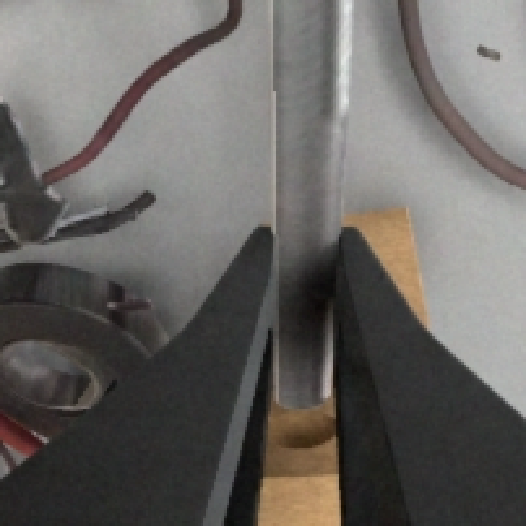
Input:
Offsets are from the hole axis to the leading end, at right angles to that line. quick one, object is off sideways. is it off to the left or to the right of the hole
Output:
to the right
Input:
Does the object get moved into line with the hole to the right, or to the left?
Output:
left
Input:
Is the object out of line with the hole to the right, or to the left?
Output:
right
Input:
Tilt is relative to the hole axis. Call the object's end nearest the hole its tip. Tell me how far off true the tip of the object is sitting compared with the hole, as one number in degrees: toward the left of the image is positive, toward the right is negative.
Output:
7°
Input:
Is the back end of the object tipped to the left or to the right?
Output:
right
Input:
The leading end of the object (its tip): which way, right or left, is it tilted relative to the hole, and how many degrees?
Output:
Left, 7°
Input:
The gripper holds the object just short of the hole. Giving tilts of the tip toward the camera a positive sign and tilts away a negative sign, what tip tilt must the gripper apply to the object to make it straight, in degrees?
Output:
+7°
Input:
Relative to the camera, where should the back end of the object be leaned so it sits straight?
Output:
Away from the camera
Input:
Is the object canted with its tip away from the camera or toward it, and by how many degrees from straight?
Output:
Tip away from the camera, 7°
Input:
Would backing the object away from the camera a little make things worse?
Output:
Yes
